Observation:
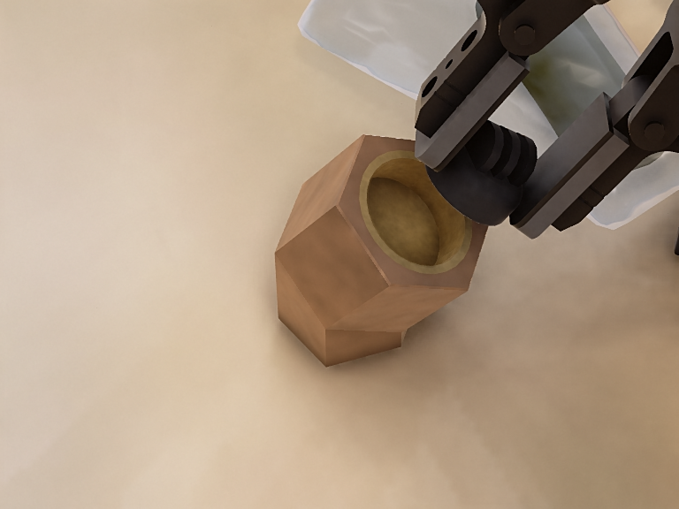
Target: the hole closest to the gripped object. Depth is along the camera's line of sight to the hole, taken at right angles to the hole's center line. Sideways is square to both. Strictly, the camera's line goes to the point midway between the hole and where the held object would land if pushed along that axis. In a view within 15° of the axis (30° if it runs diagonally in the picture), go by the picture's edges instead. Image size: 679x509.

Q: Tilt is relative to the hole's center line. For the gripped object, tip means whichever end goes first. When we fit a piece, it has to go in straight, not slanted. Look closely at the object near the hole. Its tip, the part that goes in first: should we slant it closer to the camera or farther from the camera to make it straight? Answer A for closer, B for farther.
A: B
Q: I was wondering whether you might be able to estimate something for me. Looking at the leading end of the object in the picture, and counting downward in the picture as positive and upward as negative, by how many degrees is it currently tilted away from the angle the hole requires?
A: +10°
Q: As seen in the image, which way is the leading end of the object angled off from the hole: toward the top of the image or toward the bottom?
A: bottom
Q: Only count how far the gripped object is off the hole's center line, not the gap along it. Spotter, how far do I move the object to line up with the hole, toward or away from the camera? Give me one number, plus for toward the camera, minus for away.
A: +9.9 mm
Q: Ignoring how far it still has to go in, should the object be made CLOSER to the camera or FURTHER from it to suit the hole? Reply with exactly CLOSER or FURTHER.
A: CLOSER
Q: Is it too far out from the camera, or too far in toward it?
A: Too far out from the camera, 9.9 mm.
